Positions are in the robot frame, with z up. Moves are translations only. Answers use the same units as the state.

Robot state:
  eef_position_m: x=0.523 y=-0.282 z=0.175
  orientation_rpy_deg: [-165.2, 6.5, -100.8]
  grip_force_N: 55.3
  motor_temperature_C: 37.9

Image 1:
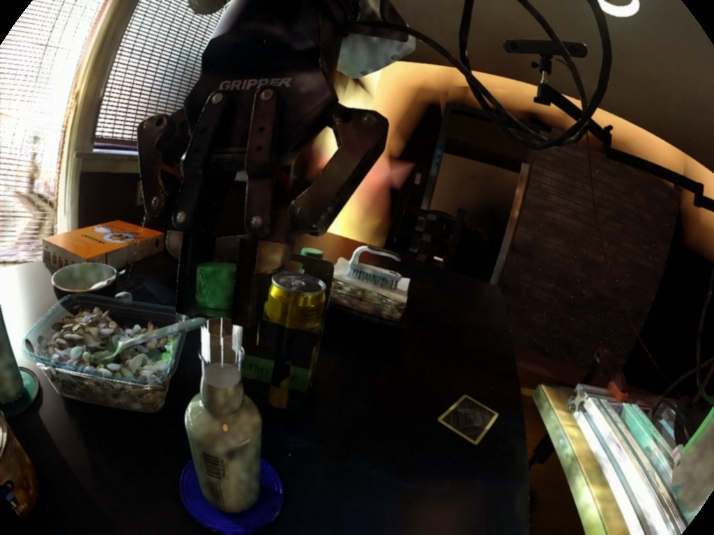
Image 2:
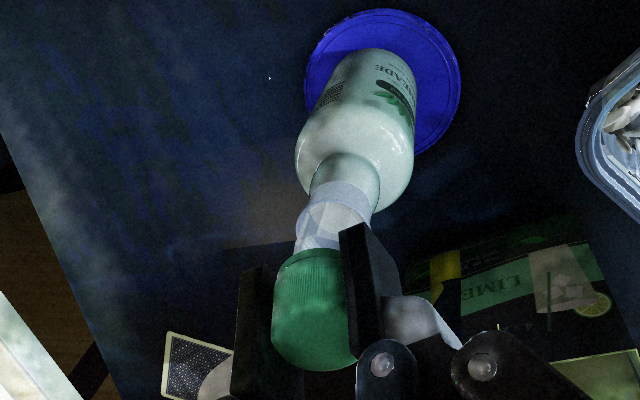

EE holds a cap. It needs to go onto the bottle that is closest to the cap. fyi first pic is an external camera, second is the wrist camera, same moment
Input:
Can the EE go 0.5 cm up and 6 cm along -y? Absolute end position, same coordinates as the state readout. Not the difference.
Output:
x=0.523 y=-0.342 z=0.180
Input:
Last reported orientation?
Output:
[-165.2, 6.5, -100.8]
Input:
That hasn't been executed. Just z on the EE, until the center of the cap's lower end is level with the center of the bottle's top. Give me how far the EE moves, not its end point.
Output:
x=0.000 y=0.000 z=-0.009
